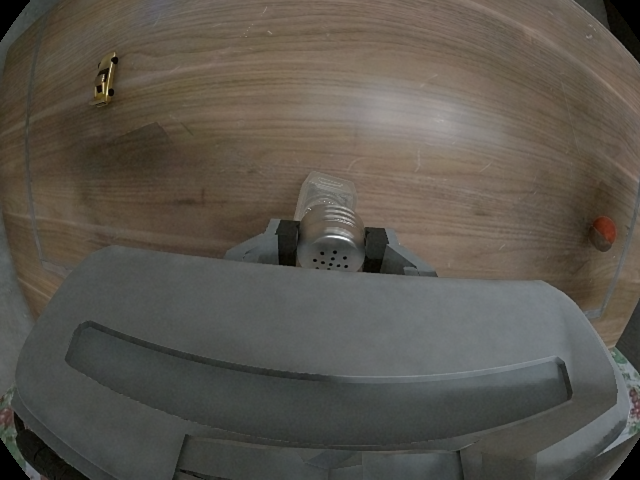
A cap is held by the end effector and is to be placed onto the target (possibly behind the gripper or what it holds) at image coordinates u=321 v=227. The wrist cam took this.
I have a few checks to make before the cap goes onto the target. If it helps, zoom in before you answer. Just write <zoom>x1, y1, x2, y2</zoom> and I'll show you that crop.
<zoom>280, 140, 430, 290</zoom>
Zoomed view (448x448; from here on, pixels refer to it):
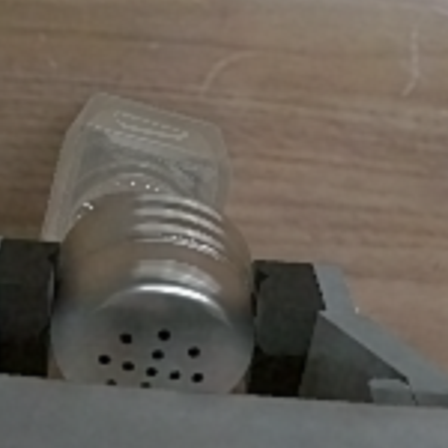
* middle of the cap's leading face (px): [154, 273]
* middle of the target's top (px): [125, 260]
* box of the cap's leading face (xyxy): [57, 192, 252, 343]
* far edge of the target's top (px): [117, 338]
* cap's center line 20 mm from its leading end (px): [151, 359]
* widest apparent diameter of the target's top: 167 px
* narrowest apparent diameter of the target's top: 160 px
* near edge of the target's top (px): [133, 177]
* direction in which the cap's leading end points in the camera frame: [0.06, -0.66, 0.75]
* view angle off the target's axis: 17°
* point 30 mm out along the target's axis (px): [114, 320]
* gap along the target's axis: 9.3 mm
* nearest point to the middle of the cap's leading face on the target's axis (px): [122, 276]
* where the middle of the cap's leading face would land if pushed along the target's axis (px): [155, 258]
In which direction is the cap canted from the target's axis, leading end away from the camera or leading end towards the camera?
towards
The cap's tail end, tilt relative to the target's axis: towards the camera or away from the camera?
away
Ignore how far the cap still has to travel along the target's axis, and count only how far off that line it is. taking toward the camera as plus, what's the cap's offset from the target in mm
+1.0 mm
